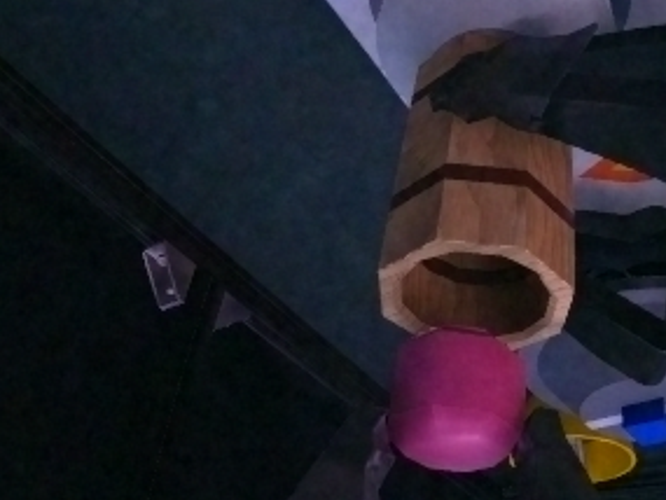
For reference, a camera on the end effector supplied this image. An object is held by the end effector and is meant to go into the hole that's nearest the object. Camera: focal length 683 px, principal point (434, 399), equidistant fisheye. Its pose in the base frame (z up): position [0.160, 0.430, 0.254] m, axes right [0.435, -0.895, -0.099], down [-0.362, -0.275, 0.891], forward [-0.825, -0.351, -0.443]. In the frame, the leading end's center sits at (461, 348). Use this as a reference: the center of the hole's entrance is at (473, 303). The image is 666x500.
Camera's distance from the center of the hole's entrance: 15.2 cm
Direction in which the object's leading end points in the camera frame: [0.10, -0.90, 0.43]
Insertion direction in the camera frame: [0.10, -0.89, 0.44]
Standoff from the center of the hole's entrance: 10.3 mm
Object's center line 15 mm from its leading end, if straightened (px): (455, 410)
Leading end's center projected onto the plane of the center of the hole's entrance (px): (464, 308)
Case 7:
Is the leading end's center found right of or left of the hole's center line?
Left
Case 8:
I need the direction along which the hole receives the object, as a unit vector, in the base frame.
[0.00, 0.00, -1.00]
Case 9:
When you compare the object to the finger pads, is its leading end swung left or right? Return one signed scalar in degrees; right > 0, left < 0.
0
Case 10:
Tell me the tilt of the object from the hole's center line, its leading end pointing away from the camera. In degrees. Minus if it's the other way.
-1
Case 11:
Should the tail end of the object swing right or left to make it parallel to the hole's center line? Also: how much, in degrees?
0 deg
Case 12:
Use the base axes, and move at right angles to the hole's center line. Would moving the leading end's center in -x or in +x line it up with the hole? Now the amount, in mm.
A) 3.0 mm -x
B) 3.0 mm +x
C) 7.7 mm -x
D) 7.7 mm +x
B
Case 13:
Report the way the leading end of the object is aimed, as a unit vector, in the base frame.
[0.01, 0.01, -1.00]
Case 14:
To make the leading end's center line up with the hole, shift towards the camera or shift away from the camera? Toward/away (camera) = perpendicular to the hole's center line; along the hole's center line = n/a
Towards
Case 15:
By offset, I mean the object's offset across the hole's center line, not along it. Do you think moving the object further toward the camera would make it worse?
No
